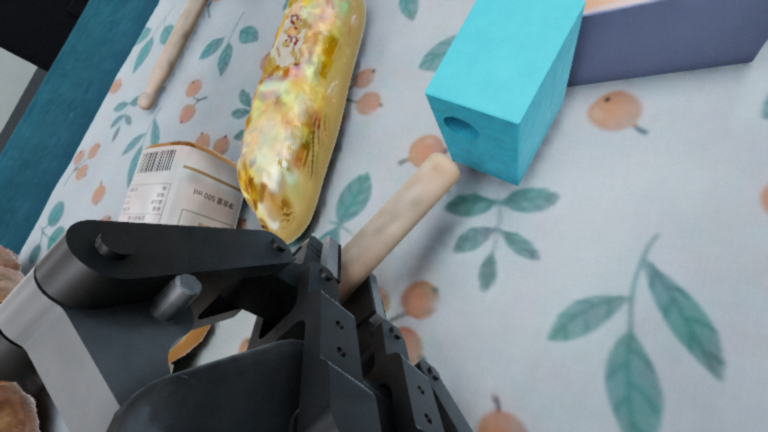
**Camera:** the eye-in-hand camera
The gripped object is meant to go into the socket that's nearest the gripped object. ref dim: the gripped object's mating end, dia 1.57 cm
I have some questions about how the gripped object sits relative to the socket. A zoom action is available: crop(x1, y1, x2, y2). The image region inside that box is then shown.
crop(380, 100, 580, 300)
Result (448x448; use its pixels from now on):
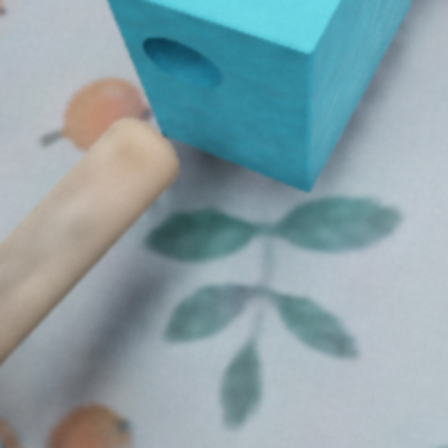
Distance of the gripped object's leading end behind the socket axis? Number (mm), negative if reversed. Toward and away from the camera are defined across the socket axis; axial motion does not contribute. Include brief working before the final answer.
Leading end at (159, 136), socket at (182, 63)
Gap along the axis ≈ 16.2 mm
Pushed straight in, it lands at (199, 62)
Its miss has a component of 8.7 px toward the viewer
Scale that way ≈ 1.98 px/mm
Offset = 8.7 / 1.98 = 4.4 mm
Answer: -4.4
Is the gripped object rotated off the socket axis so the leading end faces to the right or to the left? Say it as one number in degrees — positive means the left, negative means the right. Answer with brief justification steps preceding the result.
Leading end at (159, 136)
30 mm back along its center line: (51, 250)
If it were straight, that would be at (83, 274)
The difference has a component of 39.3 px to the left
At about 5.34 px/mm, that's 39.3 / 5.34 = 7.4 mm
Its rear end leans asin(7.4 / 30) = 14° that way, so its leading end points to the right
Answer: -14
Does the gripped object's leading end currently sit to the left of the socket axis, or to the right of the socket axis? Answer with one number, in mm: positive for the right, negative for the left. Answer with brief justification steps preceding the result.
Leading end at (159, 136), socket at (182, 63)
Gap along the axis ≈ 16.2 mm
Pushed straight in, it lands at (199, 62)
Its miss has a component of 14.8 px to the right
Scale that way ≈ 5.18 px/mm
Offset = 14.8 / 5.18 = 2.9 mm
Answer: 2.9
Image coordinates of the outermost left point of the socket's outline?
(143, 42)
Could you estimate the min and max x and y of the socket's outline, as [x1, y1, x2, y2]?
[142, 37, 223, 88]
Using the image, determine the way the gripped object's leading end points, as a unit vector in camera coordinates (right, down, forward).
[0.69, -0.73, 0.05]
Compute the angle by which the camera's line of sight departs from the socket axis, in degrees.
69 degrees
